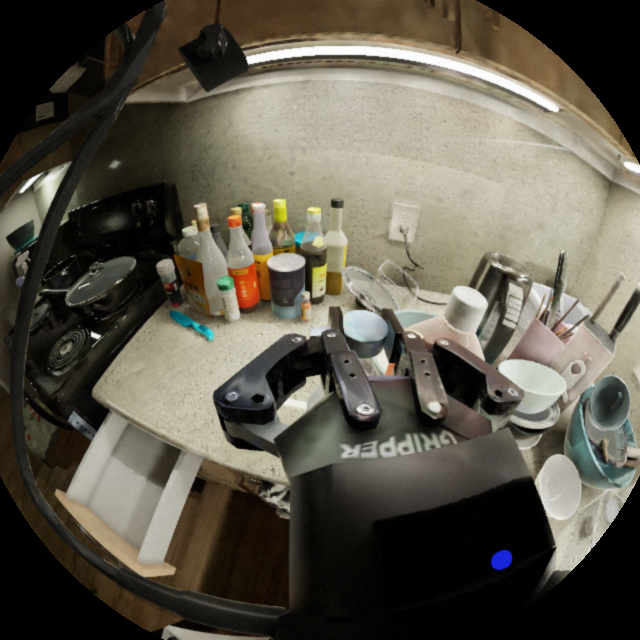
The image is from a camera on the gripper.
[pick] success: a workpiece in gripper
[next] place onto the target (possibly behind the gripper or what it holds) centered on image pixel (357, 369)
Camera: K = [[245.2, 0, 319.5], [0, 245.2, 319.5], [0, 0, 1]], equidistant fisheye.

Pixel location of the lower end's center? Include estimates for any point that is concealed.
(360, 340)

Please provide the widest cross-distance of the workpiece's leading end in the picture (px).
48

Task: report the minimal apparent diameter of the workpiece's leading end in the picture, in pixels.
33

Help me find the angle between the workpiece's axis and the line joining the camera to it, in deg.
46.7

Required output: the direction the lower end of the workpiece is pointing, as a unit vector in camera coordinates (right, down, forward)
[-0.04, 0.77, 0.64]

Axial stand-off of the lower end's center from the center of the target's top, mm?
28.4 mm

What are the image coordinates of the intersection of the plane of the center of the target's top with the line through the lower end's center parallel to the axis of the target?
(355, 367)

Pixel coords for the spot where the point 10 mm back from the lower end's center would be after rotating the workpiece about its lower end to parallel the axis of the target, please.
(362, 329)

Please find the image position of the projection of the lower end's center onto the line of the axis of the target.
(363, 343)

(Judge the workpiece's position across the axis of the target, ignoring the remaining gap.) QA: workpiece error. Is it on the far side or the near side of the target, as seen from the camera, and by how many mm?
Far side, 1.8 mm

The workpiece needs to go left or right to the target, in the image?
Right
